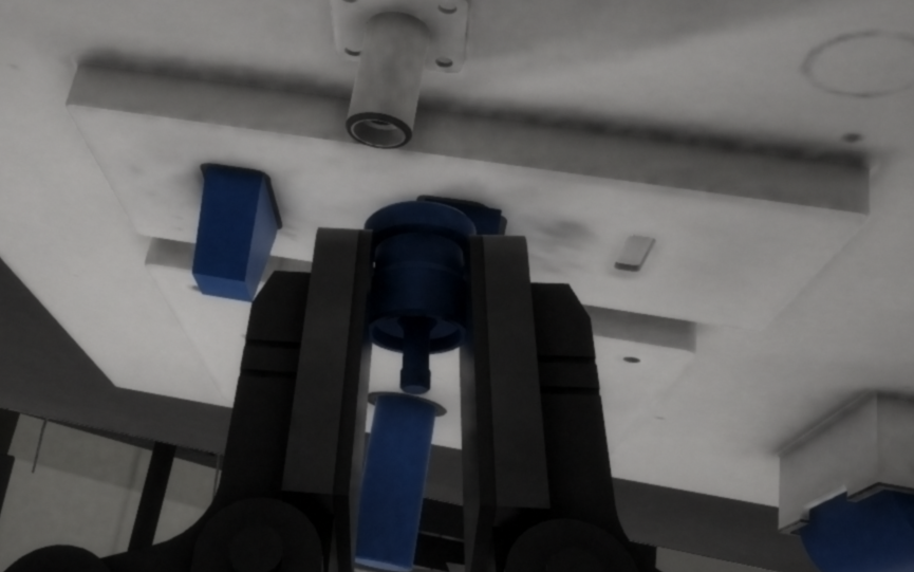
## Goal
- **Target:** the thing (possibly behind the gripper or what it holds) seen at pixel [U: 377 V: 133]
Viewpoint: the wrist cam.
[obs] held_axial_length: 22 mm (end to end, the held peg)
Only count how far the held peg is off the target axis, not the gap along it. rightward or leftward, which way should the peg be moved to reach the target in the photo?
leftward

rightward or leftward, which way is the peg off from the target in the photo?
rightward

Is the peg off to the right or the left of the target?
It's off to the right.

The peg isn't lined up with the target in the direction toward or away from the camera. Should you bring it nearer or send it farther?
Nearer

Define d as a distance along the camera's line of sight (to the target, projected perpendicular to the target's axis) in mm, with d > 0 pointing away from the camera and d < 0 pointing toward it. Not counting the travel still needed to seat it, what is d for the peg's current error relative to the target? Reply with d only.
9.3

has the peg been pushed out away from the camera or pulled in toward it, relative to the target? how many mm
pushed out away from the camera, 9.3 mm

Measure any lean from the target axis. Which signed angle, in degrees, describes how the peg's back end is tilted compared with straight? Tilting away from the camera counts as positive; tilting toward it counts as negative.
-7°

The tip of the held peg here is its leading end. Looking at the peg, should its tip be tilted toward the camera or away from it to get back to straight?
toward

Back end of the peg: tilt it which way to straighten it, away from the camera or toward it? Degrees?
Away from the camera, 7°

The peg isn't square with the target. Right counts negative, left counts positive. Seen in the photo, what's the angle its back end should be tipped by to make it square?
7°

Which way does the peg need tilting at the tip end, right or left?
Right

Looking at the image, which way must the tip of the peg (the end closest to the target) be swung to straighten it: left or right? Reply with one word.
right
